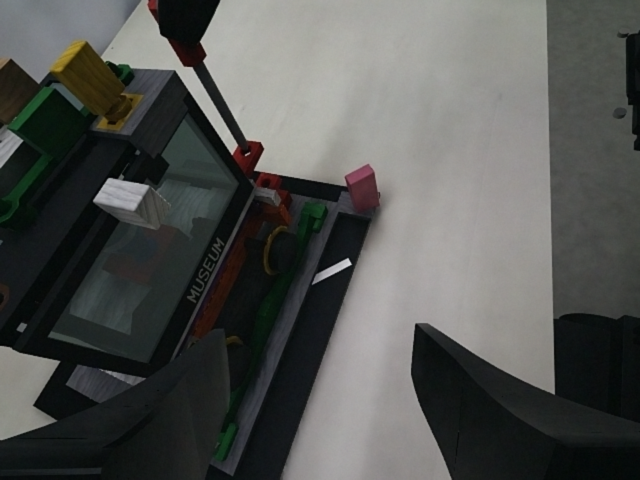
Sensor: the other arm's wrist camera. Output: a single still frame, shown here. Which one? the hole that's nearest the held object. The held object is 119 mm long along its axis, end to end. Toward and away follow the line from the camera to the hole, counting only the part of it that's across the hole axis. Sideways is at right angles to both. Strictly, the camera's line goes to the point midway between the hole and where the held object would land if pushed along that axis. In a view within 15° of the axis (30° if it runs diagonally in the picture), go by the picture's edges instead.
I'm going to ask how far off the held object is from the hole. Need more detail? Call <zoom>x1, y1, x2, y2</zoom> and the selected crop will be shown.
<zoom>220, 100, 320, 200</zoom>
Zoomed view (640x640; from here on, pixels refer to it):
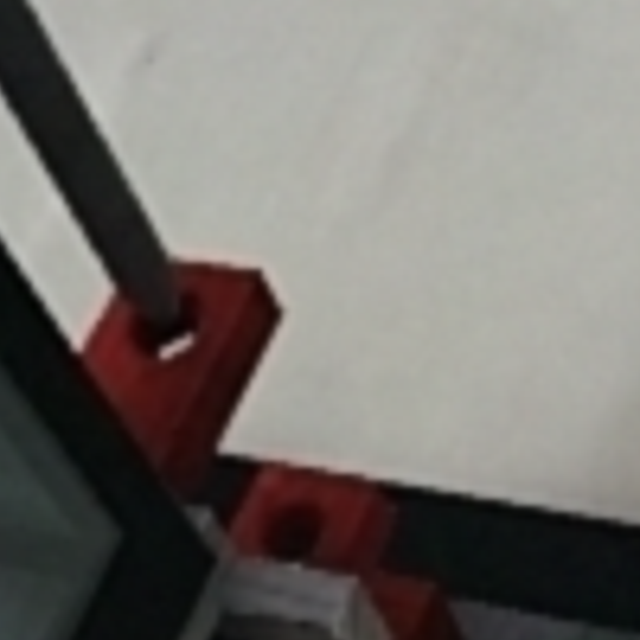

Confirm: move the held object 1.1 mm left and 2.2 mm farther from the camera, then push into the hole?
Yes. It's already straight, so go ahead.
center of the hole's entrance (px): (162, 324)
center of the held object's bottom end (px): (166, 315)
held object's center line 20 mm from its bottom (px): (102, 202)
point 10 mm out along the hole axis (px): (130, 271)
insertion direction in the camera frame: [0.23, 0.46, 0.86]
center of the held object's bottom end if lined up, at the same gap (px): (153, 309)
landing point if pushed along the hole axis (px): (175, 330)
